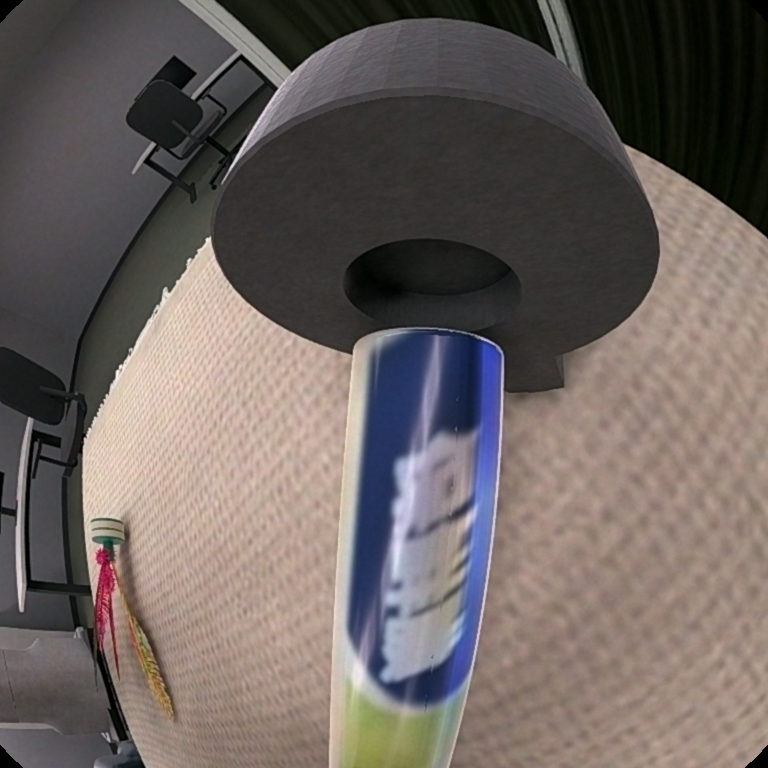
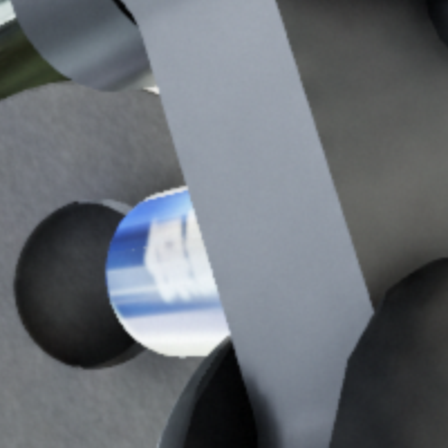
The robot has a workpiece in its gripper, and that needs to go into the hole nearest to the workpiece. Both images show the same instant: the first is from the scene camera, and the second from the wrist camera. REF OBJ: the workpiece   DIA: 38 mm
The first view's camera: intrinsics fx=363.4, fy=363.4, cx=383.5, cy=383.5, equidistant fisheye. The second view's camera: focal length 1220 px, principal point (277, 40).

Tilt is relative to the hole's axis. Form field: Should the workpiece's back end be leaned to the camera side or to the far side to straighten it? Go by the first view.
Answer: The back end should be leaned 7° to the camera side.
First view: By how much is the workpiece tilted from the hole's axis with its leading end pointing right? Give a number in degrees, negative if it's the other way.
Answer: -1
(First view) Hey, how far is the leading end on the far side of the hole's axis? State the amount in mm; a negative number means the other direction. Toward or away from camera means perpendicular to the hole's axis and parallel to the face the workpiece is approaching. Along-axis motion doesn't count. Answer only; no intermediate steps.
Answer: 18.0
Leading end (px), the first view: (428, 348)
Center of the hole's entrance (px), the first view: (432, 295)
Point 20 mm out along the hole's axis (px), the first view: (425, 384)
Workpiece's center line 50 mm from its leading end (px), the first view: (415, 546)
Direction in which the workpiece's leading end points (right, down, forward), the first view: [0.07, -0.98, 0.16]
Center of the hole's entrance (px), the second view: (97, 282)
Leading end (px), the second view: (177, 272)
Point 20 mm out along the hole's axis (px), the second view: (124, 281)
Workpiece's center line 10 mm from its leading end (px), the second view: (198, 269)
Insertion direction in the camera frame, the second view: [-0.42, 0.19, 0.89]
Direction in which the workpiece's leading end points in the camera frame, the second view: [-0.53, 0.22, 0.82]
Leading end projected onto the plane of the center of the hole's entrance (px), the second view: (170, 273)
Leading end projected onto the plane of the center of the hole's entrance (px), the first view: (430, 331)
